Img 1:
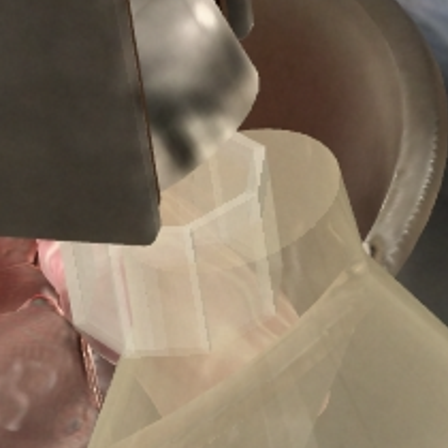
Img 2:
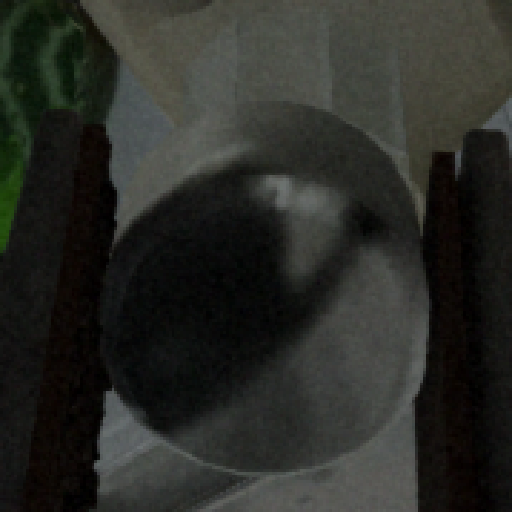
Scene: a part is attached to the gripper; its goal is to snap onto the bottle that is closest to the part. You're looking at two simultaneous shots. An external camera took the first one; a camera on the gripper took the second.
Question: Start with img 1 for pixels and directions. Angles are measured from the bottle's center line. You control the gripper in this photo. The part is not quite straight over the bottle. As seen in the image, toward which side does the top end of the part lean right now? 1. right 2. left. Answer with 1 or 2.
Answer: 2
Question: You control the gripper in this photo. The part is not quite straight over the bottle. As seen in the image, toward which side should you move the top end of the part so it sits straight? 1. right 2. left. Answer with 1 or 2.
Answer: 1
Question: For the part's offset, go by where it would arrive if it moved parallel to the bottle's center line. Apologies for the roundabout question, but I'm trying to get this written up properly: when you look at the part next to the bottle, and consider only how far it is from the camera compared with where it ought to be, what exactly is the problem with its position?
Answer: It's too close to the camera
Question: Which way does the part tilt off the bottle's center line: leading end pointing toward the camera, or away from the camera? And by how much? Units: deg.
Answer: 7.1 deg toward
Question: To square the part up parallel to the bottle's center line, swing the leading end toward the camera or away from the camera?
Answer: away
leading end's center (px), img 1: [138, 140]
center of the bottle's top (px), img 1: [158, 175]
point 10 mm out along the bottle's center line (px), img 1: [146, 99]
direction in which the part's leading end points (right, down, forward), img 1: [0.48, 0.79, 0.38]
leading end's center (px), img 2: [267, 242]
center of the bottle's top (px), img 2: [297, 199]
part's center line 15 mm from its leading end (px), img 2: [264, 314]
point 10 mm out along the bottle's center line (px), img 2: [297, 273]
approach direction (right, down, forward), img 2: [0.05, -0.64, 0.77]
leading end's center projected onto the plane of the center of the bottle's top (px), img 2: [268, 194]
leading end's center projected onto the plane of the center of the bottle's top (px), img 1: [146, 190]
